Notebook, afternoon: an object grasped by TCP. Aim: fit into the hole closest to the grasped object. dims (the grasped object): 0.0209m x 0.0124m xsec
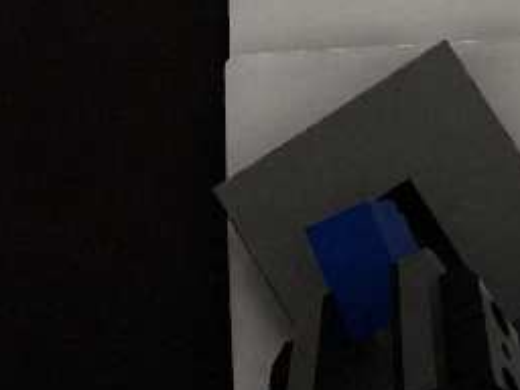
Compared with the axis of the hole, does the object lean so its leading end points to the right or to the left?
right
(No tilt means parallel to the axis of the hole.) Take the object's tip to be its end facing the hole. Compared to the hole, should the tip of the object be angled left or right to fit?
Left.
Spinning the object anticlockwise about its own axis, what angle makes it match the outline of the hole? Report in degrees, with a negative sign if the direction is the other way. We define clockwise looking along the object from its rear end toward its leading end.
9
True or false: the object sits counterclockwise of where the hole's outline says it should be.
False.
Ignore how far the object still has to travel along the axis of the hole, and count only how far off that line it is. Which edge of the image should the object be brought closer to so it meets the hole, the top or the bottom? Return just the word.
top
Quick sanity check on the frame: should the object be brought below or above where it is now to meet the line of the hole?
Above
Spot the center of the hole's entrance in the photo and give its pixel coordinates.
(407, 251)
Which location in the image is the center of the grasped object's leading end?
(401, 262)
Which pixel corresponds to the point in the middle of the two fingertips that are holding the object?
(392, 338)
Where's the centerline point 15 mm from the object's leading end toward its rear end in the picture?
(378, 267)
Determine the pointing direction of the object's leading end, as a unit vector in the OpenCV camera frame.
[0.29, 0.19, 0.94]
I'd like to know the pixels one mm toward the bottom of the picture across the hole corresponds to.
4.8
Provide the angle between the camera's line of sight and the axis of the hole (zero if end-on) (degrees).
7
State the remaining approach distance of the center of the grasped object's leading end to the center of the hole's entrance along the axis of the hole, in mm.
Hard to tell when looking along the axis: roughly 6 to 29 mm. A look from the side would help.
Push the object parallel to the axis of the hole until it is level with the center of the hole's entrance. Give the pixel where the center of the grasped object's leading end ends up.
(409, 259)
